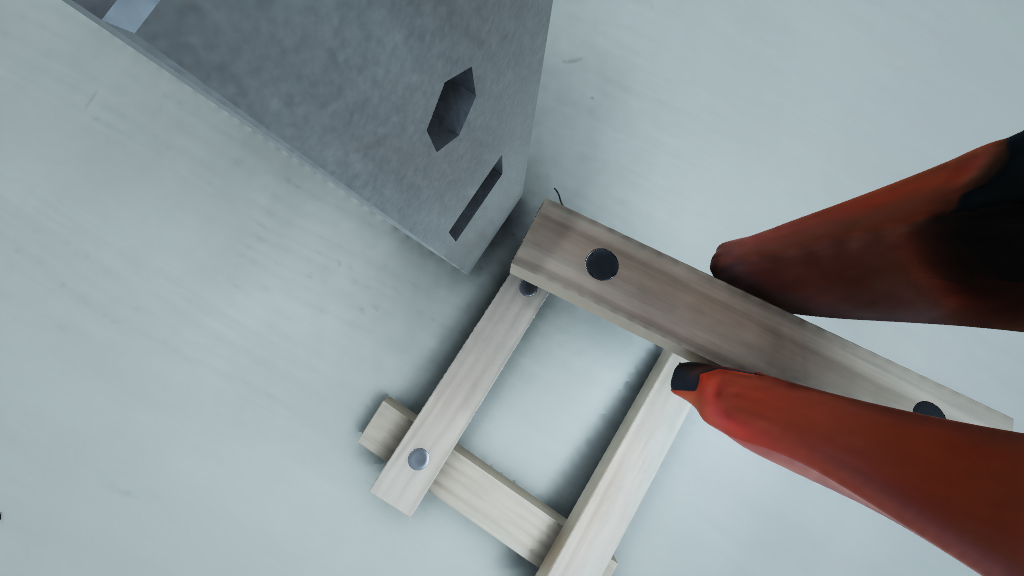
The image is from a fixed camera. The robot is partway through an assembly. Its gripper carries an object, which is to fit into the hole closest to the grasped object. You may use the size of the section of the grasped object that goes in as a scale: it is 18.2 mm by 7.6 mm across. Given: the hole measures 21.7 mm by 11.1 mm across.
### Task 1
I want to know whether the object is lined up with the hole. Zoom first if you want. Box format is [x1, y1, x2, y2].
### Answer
[350, 60, 790, 500]
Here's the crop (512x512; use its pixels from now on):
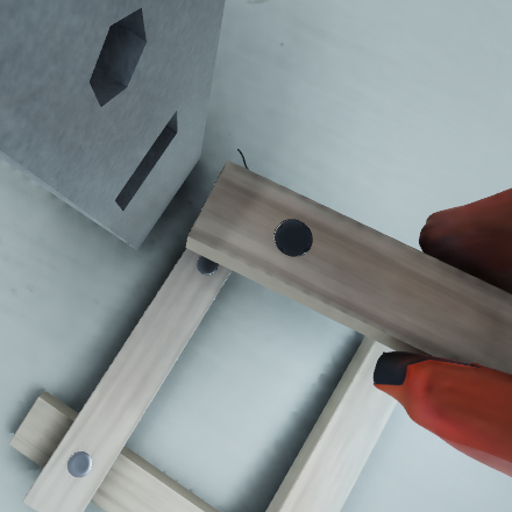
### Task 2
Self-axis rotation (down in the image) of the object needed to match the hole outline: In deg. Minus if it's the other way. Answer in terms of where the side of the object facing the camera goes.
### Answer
11
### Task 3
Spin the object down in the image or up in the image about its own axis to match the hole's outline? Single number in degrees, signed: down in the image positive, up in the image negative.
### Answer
11
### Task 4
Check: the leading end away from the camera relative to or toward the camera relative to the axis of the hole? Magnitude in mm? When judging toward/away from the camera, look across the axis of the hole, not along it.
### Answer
Toward, 2.9 mm
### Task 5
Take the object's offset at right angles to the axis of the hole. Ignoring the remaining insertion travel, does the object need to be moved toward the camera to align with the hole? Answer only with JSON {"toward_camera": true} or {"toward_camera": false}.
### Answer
{"toward_camera": false}
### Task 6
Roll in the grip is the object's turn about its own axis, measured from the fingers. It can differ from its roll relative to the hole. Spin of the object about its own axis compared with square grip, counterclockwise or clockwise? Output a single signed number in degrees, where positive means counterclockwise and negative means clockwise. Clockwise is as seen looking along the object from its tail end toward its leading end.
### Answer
-2
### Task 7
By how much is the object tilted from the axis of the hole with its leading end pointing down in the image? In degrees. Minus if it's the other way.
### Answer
8
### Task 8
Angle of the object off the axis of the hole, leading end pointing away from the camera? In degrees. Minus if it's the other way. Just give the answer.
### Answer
1
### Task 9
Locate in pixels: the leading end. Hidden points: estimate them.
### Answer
(205, 204)
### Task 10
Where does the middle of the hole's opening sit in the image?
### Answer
(148, 163)
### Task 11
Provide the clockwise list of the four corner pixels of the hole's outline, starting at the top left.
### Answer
(177, 109), (177, 132), (123, 211), (114, 200)
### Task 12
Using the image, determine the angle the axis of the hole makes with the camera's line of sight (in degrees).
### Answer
76 degrees
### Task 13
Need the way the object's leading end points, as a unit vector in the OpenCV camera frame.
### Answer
[-0.90, -0.44, 0.05]
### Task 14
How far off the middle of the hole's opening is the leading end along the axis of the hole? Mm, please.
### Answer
14.9 mm
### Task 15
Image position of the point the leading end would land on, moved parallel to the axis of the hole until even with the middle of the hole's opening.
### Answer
(144, 163)
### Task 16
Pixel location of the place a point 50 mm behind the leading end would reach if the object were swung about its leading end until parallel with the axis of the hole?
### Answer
(412, 342)
